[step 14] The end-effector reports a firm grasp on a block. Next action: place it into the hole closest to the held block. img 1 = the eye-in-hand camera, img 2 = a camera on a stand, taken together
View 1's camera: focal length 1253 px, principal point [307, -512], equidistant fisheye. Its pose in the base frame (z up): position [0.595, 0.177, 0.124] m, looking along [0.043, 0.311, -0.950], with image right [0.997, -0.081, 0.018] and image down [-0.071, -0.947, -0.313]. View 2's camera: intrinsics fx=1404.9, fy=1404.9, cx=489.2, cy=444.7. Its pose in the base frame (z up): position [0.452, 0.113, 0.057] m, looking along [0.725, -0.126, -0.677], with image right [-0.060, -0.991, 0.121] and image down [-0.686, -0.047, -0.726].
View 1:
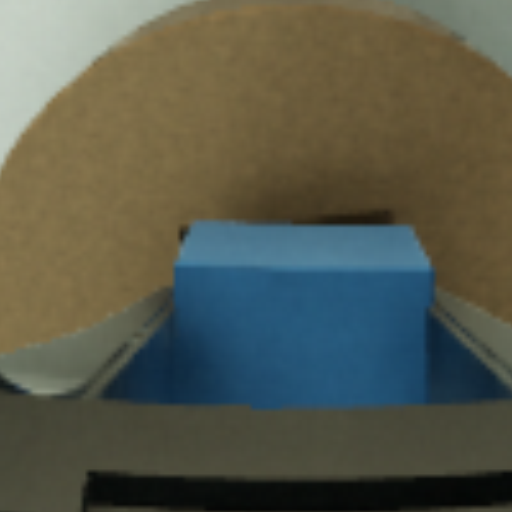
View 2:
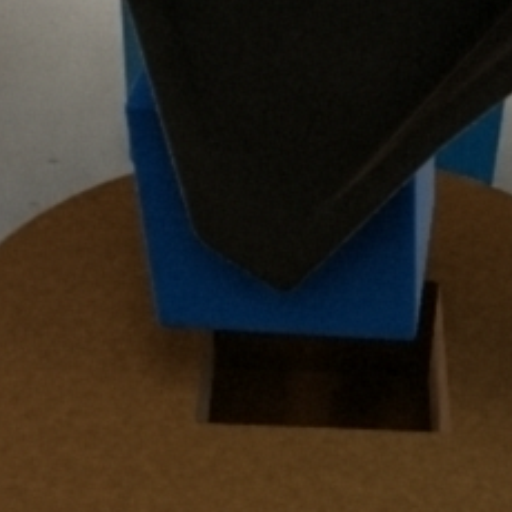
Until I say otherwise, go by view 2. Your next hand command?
Swing the block's rear end 5° right, pivoting on its leading end. Roll it 7° counterclockwise, as seen from its rear end. Shift the block 3.1 mm right and 0.7 mm to the near side. Then push it straight in.
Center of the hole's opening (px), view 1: [294, 315]
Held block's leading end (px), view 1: [299, 324]
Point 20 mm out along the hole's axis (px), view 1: [296, 363]
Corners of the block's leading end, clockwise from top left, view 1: [192, 219], [411, 224], [405, 421], [187, 416]
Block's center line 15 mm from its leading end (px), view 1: [300, 354]
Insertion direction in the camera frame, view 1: [-0.02, 0.31, 0.95]
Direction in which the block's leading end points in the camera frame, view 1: [-0.02, 0.39, 0.92]
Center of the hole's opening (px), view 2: [325, 347]
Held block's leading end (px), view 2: [304, 260]
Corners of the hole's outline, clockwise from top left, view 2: [212, 269], [439, 281], [451, 433], [194, 422]
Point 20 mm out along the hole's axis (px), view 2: [332, 215]
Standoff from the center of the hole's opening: 12.7 mm
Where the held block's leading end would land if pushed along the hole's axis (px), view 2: [301, 342]
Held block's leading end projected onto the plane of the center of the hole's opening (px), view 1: [298, 296]

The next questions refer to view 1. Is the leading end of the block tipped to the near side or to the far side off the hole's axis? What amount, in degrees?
5° to the far side

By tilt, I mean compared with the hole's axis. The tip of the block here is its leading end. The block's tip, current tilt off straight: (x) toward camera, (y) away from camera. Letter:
y

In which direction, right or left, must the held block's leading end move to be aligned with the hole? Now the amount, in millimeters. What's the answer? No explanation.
0.6 mm left
